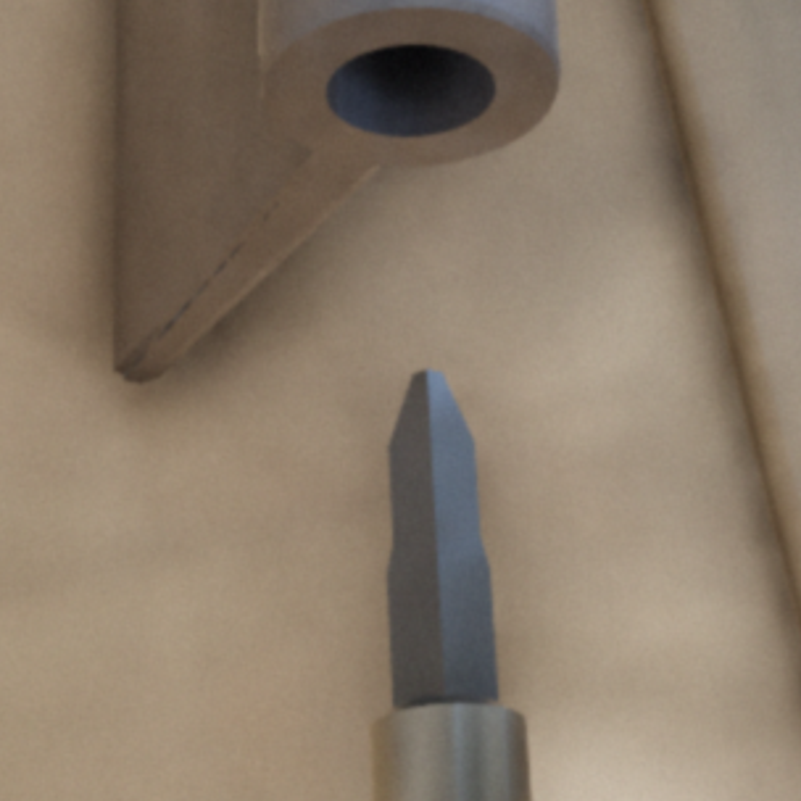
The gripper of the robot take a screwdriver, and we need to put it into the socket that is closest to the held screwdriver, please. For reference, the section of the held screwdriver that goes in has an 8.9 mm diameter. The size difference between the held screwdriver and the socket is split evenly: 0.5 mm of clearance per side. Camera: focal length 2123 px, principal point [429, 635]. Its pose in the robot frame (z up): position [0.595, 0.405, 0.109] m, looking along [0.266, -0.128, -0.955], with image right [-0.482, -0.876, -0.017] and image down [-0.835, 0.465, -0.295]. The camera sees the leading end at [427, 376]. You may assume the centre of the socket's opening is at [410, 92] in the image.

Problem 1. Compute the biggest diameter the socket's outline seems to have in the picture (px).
170 px

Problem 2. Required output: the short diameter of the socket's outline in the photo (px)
91 px

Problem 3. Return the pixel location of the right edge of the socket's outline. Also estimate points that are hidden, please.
[496, 89]

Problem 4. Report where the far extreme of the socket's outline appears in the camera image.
[412, 136]

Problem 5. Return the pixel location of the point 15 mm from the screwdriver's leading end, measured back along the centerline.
[440, 614]

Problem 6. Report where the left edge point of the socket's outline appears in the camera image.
[325, 95]

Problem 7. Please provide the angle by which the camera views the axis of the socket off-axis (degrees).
58°

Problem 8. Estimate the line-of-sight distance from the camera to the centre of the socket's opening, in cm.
12.7 cm

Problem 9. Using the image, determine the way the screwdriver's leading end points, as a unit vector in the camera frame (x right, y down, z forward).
[-0.05, -0.95, 0.32]

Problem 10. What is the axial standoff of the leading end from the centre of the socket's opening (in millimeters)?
14.4 mm

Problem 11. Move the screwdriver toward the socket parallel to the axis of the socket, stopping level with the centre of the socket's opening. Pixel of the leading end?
[419, 160]

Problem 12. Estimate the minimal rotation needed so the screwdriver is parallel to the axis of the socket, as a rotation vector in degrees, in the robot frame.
[-1, -1, -1]

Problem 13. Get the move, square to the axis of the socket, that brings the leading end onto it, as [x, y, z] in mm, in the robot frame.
[0.1, 0.3, 7.8]

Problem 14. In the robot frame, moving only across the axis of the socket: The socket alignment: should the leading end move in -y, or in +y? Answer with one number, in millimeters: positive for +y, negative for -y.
0.3

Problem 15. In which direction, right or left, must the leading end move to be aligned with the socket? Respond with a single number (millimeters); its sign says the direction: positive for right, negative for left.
-0.3

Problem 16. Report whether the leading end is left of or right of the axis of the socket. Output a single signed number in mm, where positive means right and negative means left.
0.3

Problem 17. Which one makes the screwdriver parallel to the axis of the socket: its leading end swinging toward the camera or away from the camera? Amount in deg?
Toward, 2°

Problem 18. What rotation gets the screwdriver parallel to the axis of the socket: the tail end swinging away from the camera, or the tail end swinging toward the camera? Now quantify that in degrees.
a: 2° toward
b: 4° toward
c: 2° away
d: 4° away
c

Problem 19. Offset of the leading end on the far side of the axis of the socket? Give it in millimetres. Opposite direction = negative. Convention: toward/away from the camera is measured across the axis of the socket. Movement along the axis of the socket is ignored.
7.8

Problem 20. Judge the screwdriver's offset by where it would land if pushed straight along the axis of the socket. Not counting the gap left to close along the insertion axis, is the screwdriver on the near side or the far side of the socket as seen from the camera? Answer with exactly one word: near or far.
far

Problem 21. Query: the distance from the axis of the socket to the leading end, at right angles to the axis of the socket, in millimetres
7.8 mm
